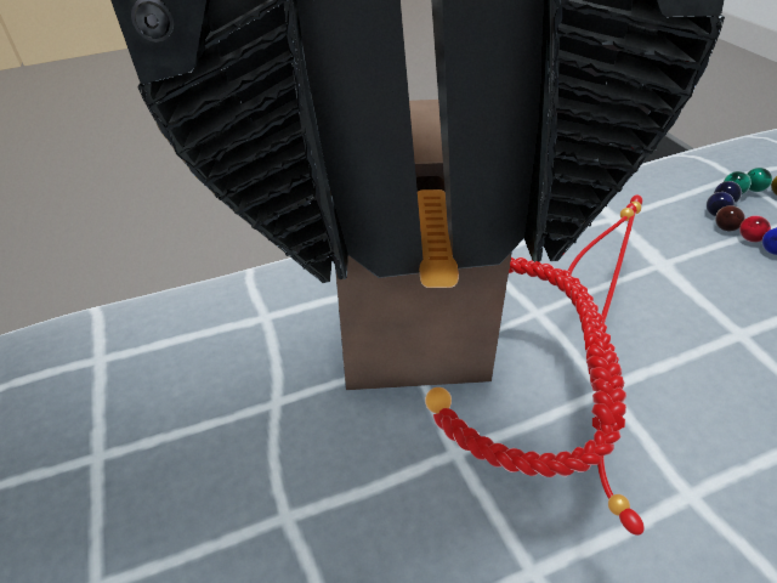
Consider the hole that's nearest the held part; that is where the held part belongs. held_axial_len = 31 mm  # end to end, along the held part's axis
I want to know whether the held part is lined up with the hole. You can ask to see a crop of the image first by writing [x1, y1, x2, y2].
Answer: [330, 100, 520, 290]
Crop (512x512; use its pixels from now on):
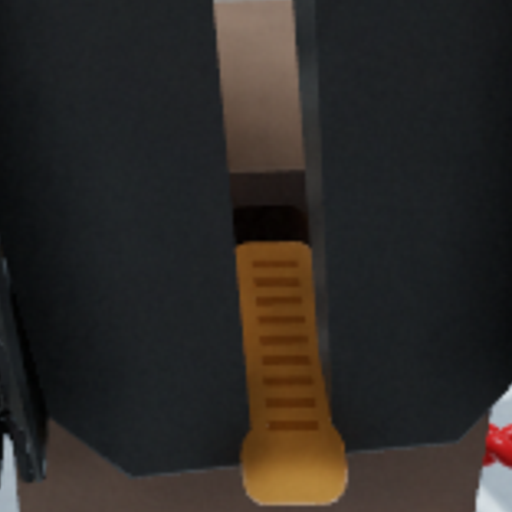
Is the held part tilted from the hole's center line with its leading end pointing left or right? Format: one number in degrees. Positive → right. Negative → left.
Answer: 3
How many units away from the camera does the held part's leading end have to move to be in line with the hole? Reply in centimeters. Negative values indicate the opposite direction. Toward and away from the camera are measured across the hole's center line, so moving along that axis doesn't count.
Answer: 0.2
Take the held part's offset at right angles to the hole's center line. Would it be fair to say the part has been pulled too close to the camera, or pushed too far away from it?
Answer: pulled
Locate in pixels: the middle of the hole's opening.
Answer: [262, 233]
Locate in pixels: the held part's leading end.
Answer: [270, 253]
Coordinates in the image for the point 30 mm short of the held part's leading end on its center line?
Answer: [296, 489]
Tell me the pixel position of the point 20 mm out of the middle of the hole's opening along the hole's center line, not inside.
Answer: [292, 368]
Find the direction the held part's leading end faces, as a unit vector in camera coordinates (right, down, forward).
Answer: [-0.01, -0.66, 0.75]
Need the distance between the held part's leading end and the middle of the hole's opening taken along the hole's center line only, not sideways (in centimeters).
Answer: 0.7 cm
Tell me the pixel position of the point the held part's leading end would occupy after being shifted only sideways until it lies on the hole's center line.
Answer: [272, 277]
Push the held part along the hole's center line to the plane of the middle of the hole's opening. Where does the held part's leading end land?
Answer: [260, 209]
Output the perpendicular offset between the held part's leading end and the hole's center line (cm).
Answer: 0.2 cm
